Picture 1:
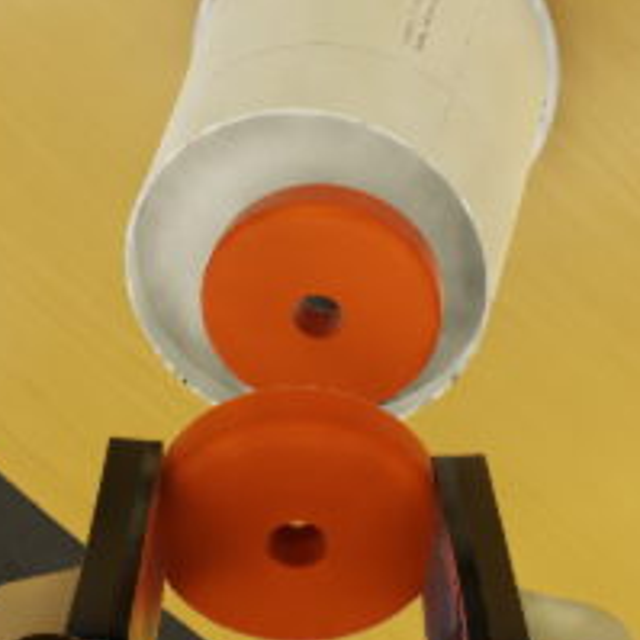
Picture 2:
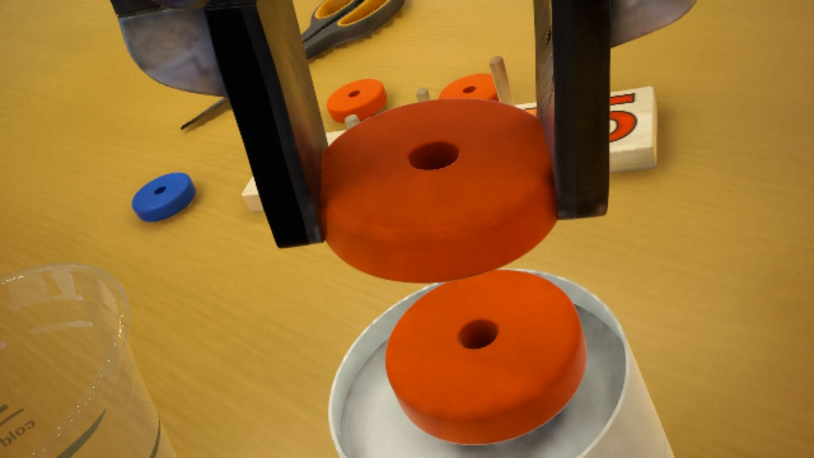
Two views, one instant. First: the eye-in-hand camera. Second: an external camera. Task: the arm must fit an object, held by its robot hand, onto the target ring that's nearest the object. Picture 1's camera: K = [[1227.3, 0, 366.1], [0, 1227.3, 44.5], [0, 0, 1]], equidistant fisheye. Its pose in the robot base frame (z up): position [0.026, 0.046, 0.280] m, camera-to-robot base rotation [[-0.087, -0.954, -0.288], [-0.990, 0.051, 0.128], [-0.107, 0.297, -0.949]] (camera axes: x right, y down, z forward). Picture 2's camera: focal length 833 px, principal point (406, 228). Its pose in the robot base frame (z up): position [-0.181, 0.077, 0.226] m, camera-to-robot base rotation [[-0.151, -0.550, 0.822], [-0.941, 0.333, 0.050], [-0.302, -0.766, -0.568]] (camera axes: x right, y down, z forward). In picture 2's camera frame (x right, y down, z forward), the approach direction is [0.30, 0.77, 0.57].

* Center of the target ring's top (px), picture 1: (317, 317)
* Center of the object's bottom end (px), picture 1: (297, 497)
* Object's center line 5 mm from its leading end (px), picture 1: (297, 521)
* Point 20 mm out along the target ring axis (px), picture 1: (296, 388)
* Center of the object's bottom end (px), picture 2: (441, 209)
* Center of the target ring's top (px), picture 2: (477, 332)
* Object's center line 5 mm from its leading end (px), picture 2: (437, 182)
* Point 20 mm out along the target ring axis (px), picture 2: (448, 252)
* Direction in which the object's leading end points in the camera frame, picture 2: [0.15, 0.80, 0.59]
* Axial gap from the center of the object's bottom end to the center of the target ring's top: 34 mm
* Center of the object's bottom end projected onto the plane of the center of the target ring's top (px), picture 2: (495, 359)
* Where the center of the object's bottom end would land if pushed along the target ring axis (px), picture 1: (332, 361)

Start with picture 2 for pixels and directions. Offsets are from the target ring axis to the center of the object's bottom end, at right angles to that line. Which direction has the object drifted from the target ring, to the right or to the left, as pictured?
It has drifted to the right.

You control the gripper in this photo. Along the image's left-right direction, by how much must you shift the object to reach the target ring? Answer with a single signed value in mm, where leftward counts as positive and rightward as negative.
+1 mm

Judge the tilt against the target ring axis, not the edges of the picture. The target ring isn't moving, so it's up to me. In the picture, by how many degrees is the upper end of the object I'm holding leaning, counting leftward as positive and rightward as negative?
-9°

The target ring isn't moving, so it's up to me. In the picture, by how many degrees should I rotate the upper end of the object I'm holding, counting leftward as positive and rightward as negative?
9°

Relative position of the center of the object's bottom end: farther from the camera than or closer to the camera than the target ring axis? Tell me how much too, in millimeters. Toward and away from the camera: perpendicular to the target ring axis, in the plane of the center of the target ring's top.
Closer, 8 mm
